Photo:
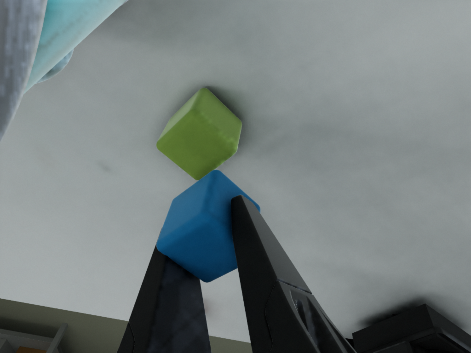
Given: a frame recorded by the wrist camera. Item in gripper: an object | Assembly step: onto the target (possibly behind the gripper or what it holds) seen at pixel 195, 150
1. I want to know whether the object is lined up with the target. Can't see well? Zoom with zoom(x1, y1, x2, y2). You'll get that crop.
zoom(130, 60, 390, 320)
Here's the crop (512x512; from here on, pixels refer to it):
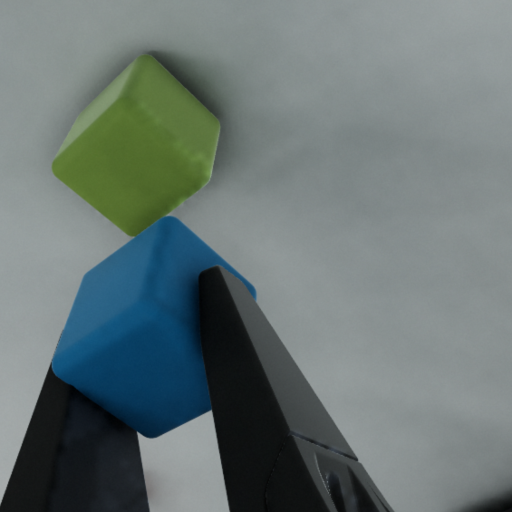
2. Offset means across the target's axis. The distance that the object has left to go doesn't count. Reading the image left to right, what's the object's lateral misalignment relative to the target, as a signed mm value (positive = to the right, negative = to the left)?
+14 mm
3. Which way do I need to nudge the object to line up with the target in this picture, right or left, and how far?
Left, 14 mm
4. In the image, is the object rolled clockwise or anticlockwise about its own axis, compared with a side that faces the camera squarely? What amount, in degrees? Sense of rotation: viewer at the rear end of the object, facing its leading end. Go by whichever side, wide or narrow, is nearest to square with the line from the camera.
Clockwise, 36.0°
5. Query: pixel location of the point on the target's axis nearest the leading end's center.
(108, 230)
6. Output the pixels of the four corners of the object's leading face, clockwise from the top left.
(82, 272), (171, 206), (260, 286), (170, 340)
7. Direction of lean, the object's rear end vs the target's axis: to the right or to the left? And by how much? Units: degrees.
Right, 0.7°
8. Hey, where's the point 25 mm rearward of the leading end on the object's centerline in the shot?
(149, 377)
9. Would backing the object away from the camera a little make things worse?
Yes
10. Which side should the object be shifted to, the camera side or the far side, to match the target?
The camera side, 8 mm.
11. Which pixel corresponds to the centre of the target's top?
(127, 177)
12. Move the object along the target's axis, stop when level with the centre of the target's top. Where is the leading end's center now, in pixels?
(183, 224)
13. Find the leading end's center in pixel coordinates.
(170, 279)
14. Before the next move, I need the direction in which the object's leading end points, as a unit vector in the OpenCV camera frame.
[0.10, -0.61, 0.79]
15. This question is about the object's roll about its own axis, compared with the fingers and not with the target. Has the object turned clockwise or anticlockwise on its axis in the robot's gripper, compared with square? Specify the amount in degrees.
Anticlockwise, 11.9°
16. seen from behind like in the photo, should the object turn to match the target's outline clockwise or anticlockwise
anticlockwise
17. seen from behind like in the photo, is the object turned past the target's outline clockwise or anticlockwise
clockwise
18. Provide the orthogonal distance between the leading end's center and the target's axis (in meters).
0.016 m
